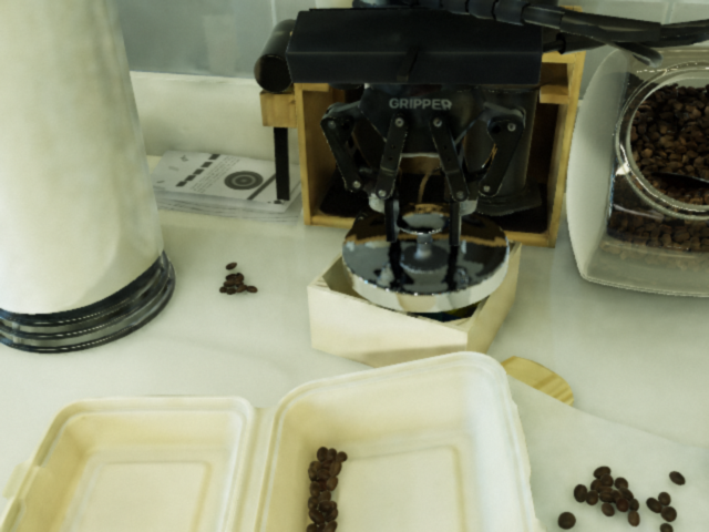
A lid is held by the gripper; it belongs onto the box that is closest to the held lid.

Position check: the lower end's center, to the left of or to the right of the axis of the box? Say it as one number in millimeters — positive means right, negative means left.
5
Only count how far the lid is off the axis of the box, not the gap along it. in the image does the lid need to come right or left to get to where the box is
left
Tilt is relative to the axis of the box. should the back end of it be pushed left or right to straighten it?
right
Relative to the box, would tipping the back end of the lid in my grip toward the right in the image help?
Yes
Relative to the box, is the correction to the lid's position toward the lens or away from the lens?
Away from the lens
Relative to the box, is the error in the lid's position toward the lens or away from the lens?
Toward the lens
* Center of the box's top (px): (418, 263)
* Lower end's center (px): (424, 261)
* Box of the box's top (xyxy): [306, 209, 522, 334]
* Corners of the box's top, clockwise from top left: (379, 209), (522, 242), (469, 334), (306, 286)
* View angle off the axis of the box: 56°
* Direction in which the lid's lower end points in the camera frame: [0.07, 0.82, 0.57]
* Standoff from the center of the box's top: 11 mm
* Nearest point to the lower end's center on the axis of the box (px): (419, 252)
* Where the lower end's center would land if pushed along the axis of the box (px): (424, 272)
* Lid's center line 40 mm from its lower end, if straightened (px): (426, 216)
